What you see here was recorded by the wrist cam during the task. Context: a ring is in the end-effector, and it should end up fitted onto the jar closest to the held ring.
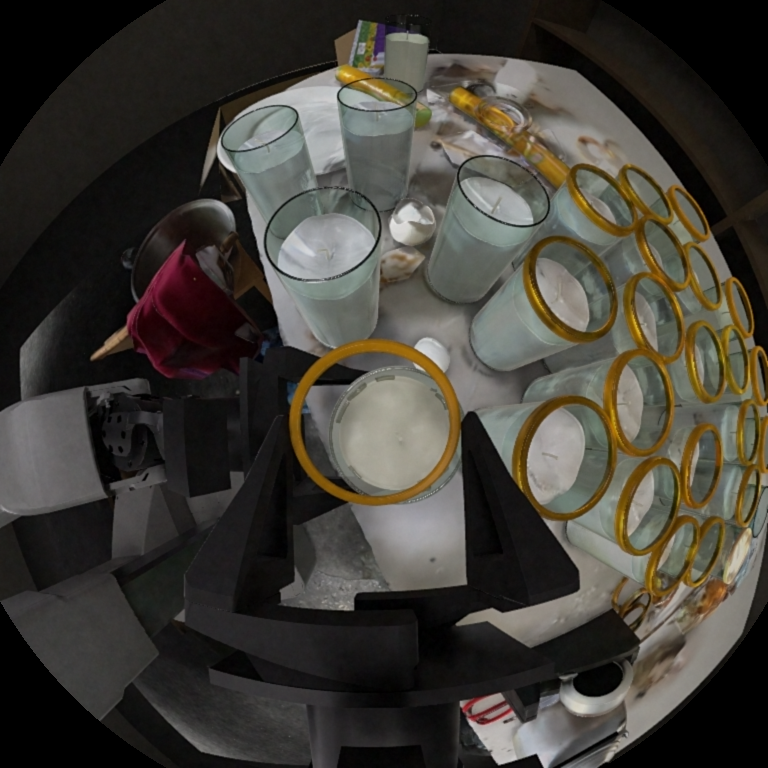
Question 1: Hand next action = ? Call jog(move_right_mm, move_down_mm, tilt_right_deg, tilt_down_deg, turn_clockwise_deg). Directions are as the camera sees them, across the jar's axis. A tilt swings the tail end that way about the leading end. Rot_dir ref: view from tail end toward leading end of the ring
jog(11.4, 6.3, -1, -13, 0)

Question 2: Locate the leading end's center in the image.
[375, 424]

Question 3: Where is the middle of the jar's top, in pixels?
[398, 436]

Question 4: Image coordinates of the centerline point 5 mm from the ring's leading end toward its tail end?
[375, 427]

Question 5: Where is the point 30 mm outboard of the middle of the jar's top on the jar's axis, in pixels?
[403, 441]

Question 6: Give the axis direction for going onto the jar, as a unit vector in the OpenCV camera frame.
[-0.01, 0.11, 0.99]

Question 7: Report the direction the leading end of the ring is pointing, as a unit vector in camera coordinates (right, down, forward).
[-0.03, -0.12, 0.99]

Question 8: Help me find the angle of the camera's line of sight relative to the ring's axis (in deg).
14°

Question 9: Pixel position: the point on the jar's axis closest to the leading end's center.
[400, 438]

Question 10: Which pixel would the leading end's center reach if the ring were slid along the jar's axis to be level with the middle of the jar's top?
[375, 423]

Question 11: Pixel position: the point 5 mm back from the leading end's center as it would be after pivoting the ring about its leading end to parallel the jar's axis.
[374, 424]

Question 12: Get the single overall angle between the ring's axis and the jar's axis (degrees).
13°
